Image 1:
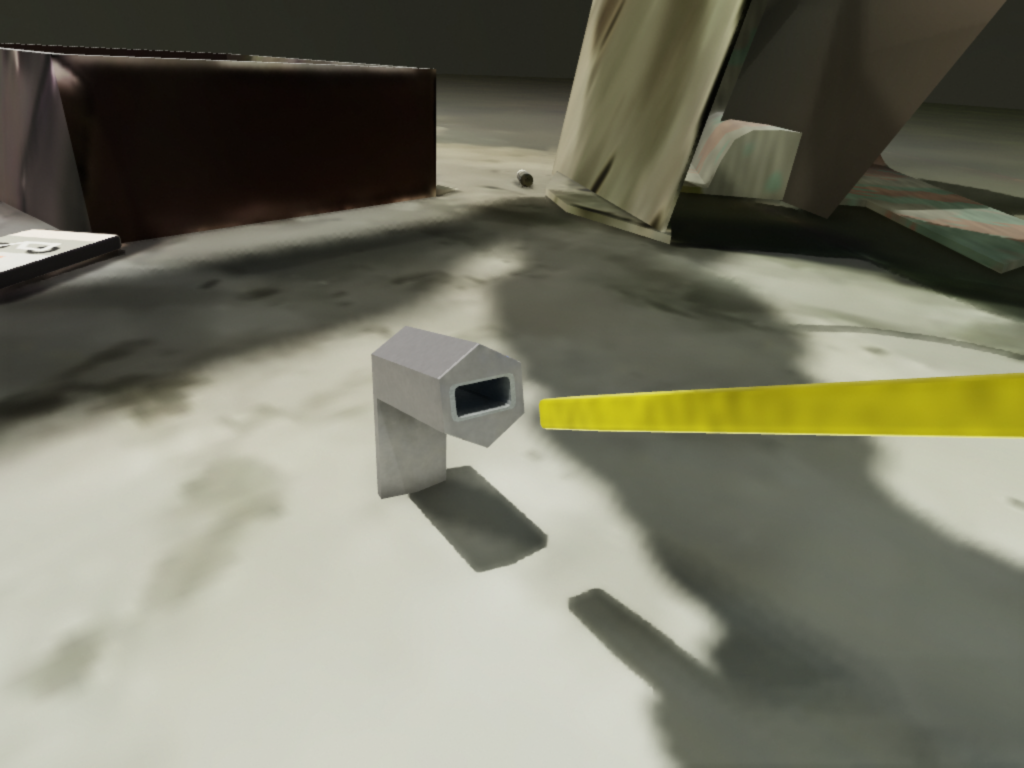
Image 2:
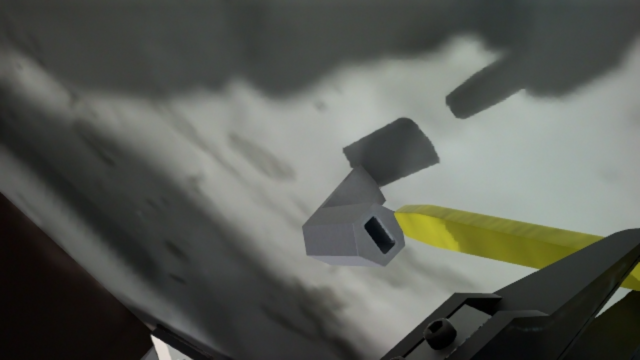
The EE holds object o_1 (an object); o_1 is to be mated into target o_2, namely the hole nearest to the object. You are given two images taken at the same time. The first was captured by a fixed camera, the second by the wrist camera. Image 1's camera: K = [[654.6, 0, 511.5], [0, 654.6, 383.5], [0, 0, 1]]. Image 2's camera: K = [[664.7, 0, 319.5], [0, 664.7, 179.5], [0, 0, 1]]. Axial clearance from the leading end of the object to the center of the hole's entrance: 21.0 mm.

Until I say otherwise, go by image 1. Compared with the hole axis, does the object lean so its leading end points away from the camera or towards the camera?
Away

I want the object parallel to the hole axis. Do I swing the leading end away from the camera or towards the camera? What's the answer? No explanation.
Towards

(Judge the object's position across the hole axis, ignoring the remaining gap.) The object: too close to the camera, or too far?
Too far

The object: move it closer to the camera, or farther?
Closer

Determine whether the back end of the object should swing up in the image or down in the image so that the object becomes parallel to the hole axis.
Down

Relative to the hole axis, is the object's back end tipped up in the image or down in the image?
Up

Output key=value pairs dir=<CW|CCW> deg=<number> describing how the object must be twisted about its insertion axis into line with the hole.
dir=CCW deg=7

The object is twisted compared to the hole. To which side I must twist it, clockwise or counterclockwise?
Counterclockwise

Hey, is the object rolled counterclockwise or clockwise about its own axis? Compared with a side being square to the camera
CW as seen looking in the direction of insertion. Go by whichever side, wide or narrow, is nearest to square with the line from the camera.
Counterclockwise
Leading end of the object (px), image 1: (557, 412)
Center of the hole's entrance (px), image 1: (483, 396)
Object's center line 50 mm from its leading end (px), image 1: (761, 408)
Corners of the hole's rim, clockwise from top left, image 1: (454, 387), (509, 375), (511, 406), (457, 419)
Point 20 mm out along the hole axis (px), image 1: (532, 415)
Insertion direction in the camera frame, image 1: [-0.52, -0.17, 0.84]
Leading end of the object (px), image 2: (405, 220)
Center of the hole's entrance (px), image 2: (380, 234)
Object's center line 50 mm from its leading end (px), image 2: (483, 236)
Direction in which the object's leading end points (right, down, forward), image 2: [-0.30, -0.03, 0.95]
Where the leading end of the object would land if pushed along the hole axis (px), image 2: (372, 222)
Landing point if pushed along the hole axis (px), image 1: (504, 393)
